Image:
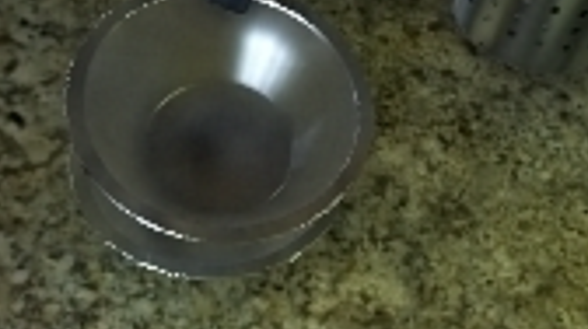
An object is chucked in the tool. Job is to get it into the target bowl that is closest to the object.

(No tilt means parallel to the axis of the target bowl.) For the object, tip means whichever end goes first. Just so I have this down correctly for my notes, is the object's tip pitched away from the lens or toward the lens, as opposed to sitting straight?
Away
